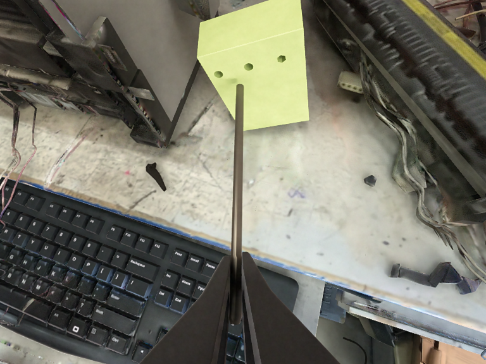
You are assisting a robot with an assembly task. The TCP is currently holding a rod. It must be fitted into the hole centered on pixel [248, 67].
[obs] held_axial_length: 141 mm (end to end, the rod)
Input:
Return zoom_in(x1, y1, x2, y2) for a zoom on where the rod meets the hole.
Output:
zoom_in(210, 60, 310, 160)
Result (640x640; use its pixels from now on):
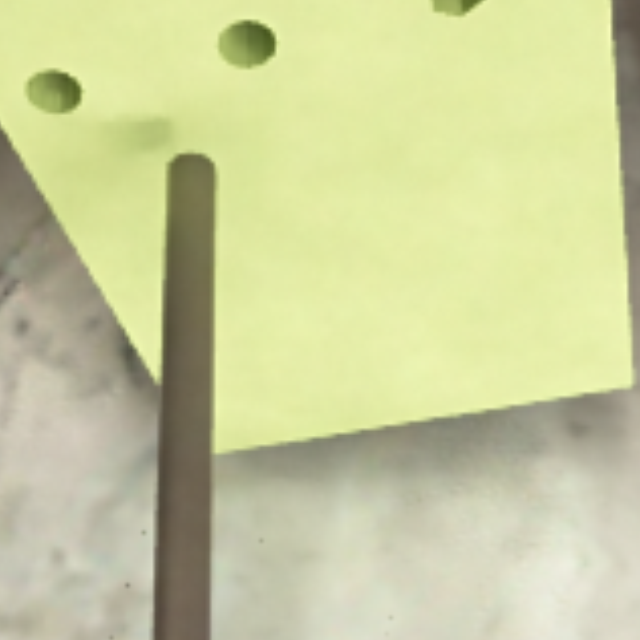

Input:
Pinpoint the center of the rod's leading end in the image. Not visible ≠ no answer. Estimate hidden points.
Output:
[191, 171]

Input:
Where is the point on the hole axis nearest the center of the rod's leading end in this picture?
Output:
[247, 104]

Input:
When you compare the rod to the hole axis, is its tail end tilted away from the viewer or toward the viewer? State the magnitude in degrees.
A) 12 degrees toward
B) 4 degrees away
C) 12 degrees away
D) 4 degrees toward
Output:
D

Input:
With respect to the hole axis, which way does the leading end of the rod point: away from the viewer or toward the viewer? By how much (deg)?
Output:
Away, 4 degrees

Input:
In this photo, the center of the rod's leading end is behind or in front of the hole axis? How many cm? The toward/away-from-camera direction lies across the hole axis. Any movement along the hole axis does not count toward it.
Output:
Behind, 0.96 cm

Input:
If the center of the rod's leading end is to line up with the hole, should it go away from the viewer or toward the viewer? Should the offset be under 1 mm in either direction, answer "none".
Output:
Toward

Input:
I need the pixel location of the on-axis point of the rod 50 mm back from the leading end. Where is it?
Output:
[182, 573]

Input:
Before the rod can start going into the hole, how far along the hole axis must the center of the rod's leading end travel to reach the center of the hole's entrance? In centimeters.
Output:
0.77 cm

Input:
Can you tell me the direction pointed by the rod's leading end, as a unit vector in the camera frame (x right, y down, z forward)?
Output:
[0.01, -0.92, 0.38]

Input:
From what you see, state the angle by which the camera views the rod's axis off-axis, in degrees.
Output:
45 degrees

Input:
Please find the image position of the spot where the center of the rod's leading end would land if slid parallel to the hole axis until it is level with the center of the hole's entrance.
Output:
[192, 114]

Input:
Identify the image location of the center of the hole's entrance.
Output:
[247, 44]
